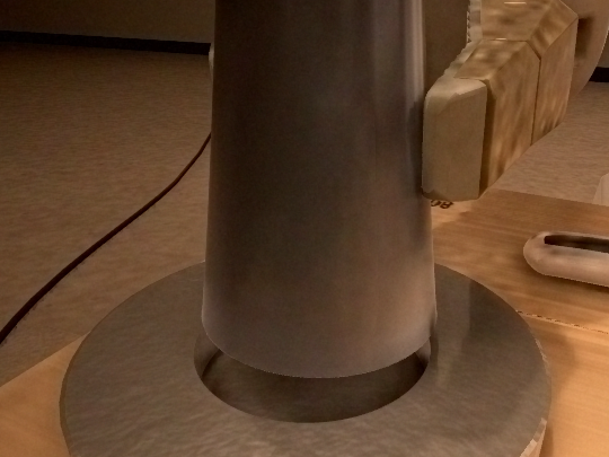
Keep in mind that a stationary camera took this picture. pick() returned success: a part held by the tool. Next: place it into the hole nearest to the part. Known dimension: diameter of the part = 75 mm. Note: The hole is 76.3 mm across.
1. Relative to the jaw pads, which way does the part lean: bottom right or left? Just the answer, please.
Right

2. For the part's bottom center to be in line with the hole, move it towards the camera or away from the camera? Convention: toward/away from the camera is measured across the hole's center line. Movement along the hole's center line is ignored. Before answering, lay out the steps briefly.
Bottom at [320, 306], hole at [313, 339]
Gap along the axis ≈ 10.3 mm
Pushed straight in, it lands at [321, 333]
Its miss has a component of 6.0 px away from the camera
Scale that way ≈ 1.74 px/mm
Offset = 6.0 / 1.74 = 3.4 mm
Answer: Towards

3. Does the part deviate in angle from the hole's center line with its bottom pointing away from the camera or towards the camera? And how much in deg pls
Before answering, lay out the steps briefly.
Bottom at [320, 306]
50 mm back along its center line: [321, 155]
If it were straight, that would be at [318, 155]
The difference has a component of 0.9 px away from the camera
At about 0.99 px/mm, that's 0.9 / 0.99 = 0.9 mm
Its tail end leans asin(0.9 / 50) = 1° that way, so its bottom points towards the camera
Answer: 1 deg towards

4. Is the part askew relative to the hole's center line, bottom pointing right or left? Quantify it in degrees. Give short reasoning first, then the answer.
Bottom at [320, 306]
50 mm back along its center line: [321, 155]
If it were straight, that would be at [318, 155]
The difference has a component of 3.3 px right
At about 3.54 px/mm, that's 3.3 / 3.54 = 0.9 mm
Its tail end leans asin(0.9 / 50) = 1° that way, so its bottom points left
Answer: 1 deg left

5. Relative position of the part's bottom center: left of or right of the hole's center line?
Right

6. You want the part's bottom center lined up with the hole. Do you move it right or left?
Left

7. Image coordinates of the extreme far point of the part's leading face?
[319, 257]

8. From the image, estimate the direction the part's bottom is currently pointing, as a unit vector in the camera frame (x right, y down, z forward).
[-0.04, 0.90, 0.44]
